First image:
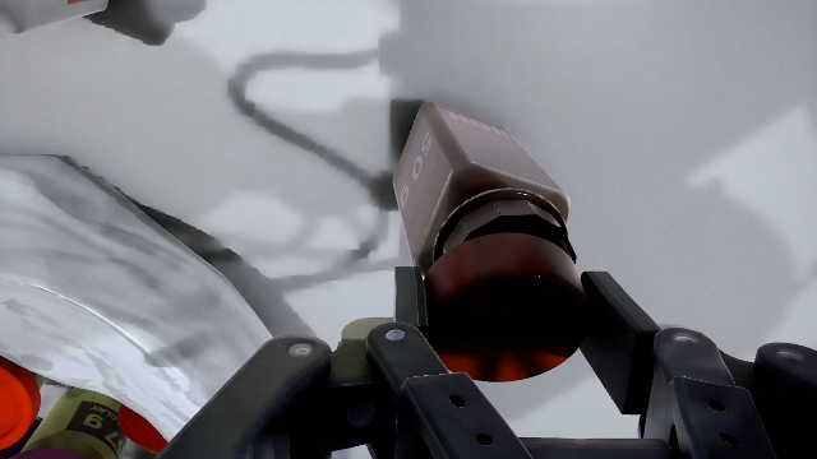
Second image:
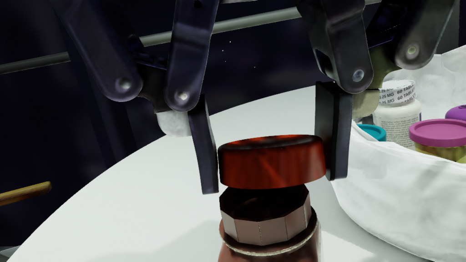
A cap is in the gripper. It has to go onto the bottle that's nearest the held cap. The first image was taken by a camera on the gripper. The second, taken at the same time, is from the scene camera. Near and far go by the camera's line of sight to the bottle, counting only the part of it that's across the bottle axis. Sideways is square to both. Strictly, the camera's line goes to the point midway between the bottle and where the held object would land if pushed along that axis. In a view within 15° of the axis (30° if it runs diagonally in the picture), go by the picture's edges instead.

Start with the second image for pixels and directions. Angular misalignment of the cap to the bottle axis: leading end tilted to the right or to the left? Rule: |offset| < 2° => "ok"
Left
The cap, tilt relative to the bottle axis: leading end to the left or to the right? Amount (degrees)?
Left, 4°
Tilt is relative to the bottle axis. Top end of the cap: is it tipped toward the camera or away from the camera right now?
away
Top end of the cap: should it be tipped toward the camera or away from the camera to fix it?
toward
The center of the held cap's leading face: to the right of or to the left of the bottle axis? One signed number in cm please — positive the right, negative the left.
0.52
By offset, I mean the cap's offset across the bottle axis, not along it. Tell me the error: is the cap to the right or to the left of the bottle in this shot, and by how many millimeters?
To the right, 5.2 millimeters
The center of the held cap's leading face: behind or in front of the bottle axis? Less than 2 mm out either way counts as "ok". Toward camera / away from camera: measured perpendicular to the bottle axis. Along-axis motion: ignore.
Behind
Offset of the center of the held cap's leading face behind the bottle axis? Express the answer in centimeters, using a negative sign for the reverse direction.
0.28
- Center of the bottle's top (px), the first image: (512, 274)
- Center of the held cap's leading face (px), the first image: (499, 293)
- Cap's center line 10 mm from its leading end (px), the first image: (504, 319)
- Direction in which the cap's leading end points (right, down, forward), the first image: [-0.01, -0.62, 0.79]
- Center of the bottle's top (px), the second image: (262, 194)
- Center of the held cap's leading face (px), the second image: (272, 175)
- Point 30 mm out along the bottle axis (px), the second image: (250, 126)
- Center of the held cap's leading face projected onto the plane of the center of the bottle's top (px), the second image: (274, 189)
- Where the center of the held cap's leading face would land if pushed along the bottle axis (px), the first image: (493, 281)
